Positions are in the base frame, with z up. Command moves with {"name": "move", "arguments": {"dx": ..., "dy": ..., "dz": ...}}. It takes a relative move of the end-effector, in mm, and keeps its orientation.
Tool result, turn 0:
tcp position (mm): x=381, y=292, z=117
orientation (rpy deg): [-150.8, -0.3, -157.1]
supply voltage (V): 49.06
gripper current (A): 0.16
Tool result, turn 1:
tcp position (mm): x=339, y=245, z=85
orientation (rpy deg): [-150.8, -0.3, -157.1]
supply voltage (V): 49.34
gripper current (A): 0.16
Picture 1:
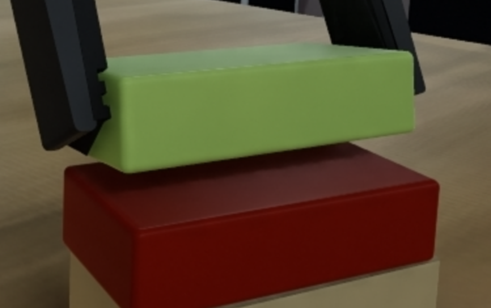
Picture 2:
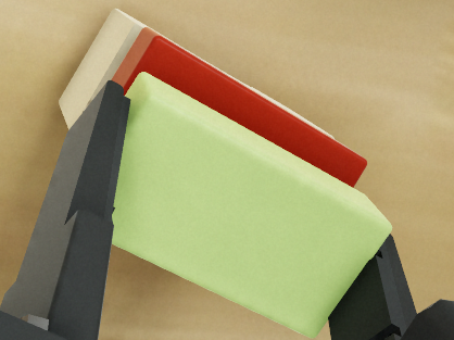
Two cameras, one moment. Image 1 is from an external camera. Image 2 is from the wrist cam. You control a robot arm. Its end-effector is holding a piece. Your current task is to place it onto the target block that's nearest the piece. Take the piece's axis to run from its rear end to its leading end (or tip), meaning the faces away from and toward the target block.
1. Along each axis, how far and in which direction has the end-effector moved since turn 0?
x=-42, y=-47, z=-32
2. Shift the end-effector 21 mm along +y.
{"name": "move", "arguments": {"dx": 0, "dy": 21, "dz": 0}}
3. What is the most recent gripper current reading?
0.16 A
